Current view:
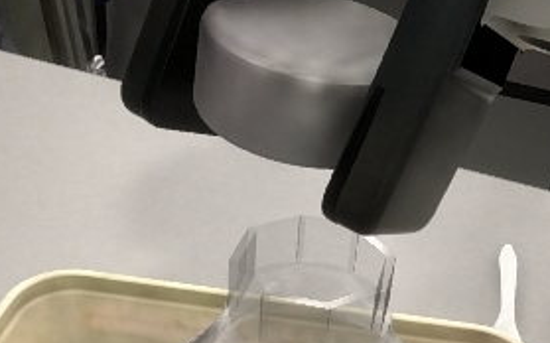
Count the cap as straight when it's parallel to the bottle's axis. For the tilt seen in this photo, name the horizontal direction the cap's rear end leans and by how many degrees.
Right, 5.6°
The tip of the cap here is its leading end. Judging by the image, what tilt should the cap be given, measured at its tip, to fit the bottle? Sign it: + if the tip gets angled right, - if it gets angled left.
5.6°
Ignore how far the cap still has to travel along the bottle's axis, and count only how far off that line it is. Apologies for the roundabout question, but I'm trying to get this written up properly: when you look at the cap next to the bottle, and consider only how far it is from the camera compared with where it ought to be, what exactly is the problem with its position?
It's too far from the camera
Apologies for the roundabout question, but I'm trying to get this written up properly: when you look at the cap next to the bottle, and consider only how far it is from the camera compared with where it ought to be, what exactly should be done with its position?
Move it closer to the camera
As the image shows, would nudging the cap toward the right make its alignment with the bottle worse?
No
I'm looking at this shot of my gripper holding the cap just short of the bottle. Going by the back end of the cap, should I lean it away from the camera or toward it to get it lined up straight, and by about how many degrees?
Away from the camera, 3.3°
